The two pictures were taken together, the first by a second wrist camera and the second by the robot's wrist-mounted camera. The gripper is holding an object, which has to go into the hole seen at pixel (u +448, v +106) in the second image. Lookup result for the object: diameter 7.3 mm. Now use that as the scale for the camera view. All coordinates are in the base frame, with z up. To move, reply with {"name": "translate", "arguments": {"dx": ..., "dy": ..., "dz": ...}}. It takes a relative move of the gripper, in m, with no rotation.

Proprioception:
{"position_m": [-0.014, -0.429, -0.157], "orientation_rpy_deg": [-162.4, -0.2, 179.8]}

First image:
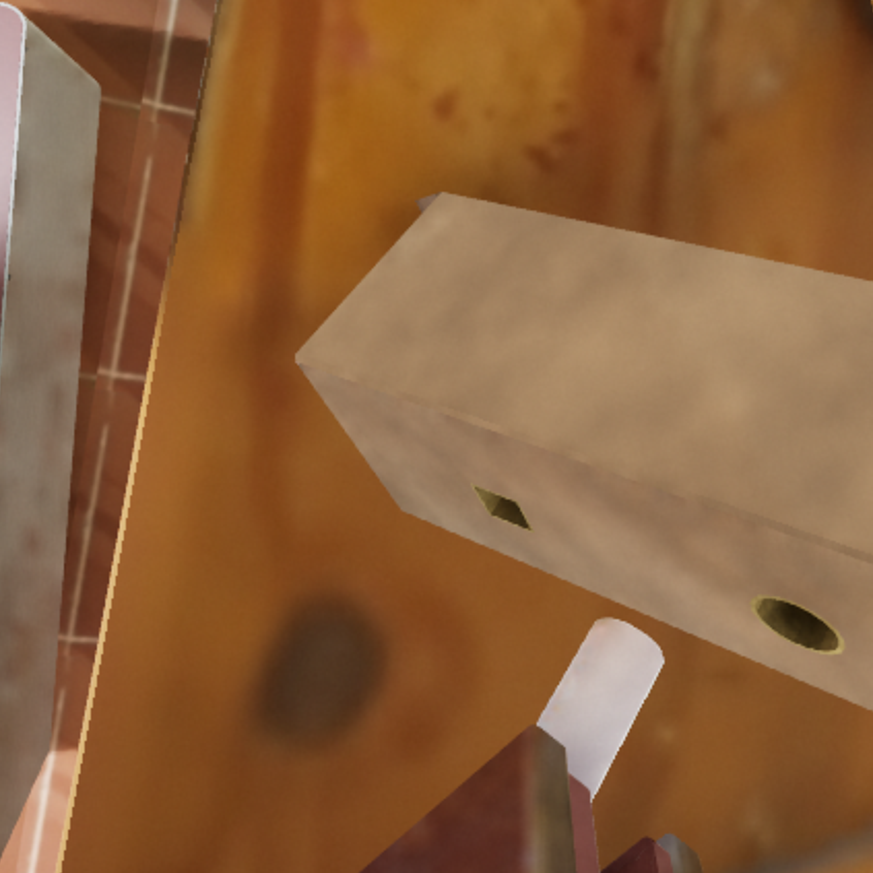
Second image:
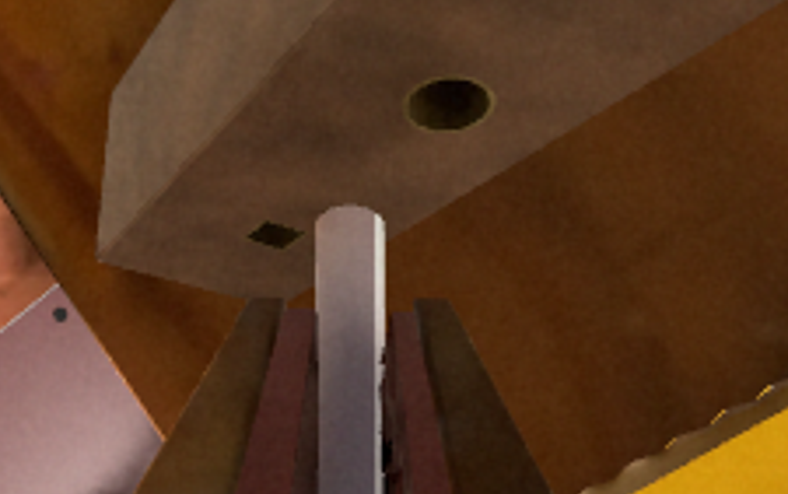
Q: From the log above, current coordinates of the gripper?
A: [-0.014, -0.429, -0.157]

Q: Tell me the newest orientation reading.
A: [-162.4, -0.2, 179.8]
